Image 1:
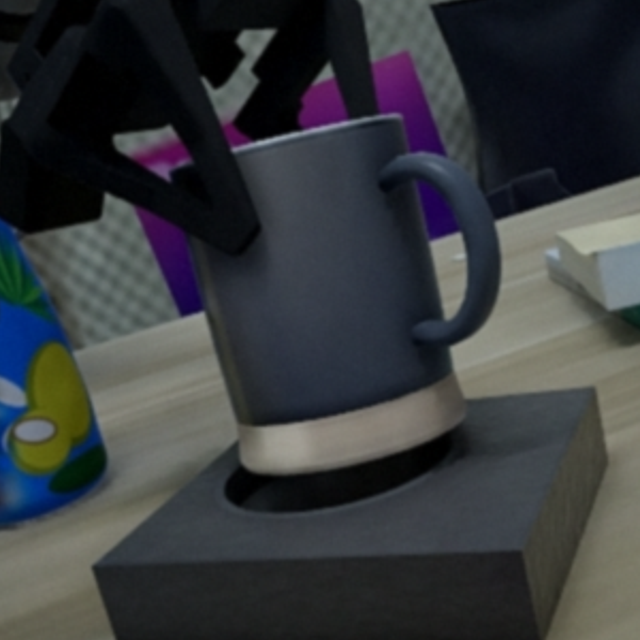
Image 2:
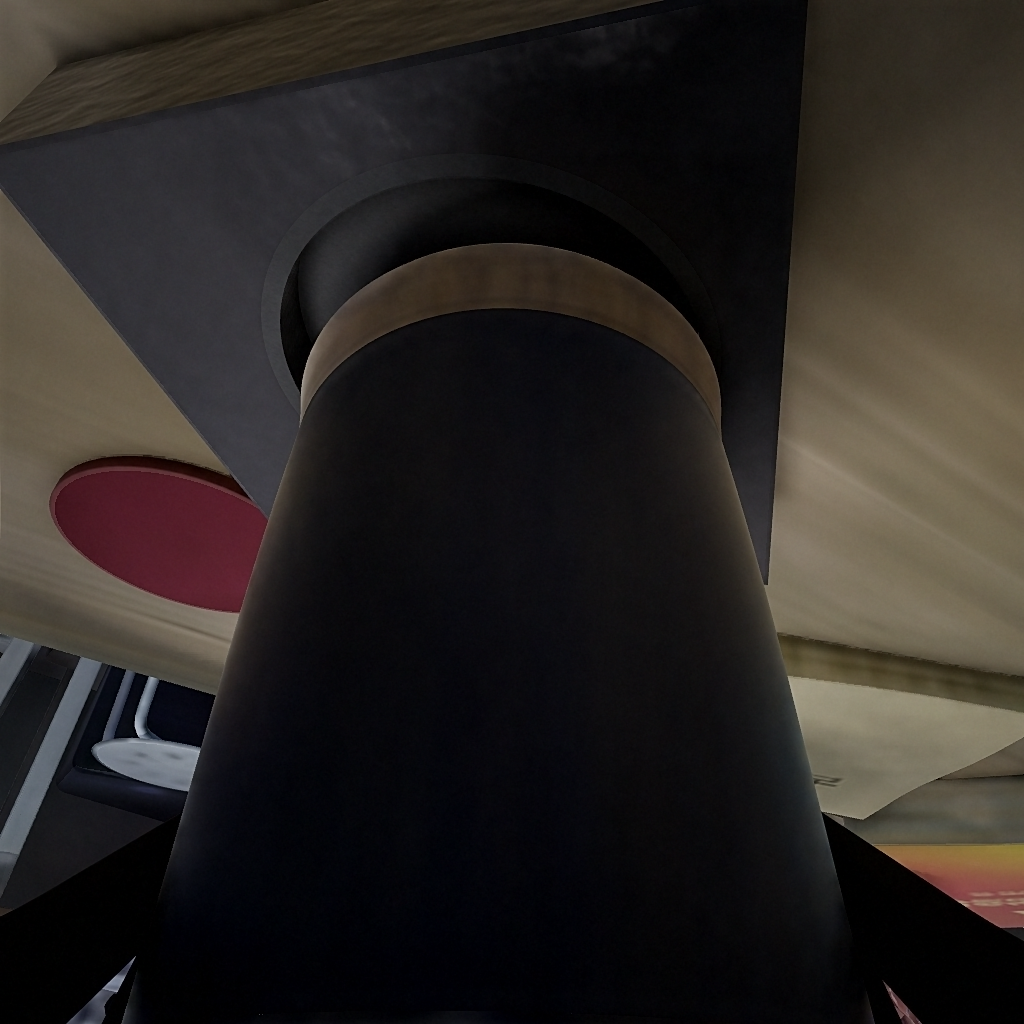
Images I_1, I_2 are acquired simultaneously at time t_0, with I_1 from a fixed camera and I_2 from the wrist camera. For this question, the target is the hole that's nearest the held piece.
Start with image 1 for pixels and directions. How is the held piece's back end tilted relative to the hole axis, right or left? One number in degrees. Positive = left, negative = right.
0

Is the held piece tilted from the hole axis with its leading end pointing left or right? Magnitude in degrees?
0 deg

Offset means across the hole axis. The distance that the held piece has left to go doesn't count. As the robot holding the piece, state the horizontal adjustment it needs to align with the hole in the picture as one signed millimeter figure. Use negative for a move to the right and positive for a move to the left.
+8.0 mm

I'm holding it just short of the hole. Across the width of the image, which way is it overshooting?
To the right.

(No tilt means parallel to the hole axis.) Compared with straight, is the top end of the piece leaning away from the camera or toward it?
Away

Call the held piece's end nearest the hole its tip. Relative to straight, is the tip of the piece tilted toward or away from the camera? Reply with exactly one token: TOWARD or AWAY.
TOWARD
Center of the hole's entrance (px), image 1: (337,461)
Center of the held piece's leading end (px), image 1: (355,439)
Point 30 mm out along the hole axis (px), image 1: (317,383)
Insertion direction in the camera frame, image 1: [0.23, 0.93, 0.29]
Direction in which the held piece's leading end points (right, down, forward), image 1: [0.24, 0.95, 0.18]
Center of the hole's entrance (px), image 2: (489,378)
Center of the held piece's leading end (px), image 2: (511,426)
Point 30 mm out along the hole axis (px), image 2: (469,496)
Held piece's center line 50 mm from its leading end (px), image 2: (506,643)
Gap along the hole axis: 6.6 mm
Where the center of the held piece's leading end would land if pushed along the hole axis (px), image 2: (514,402)
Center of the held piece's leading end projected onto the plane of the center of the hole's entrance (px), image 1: (359,456)
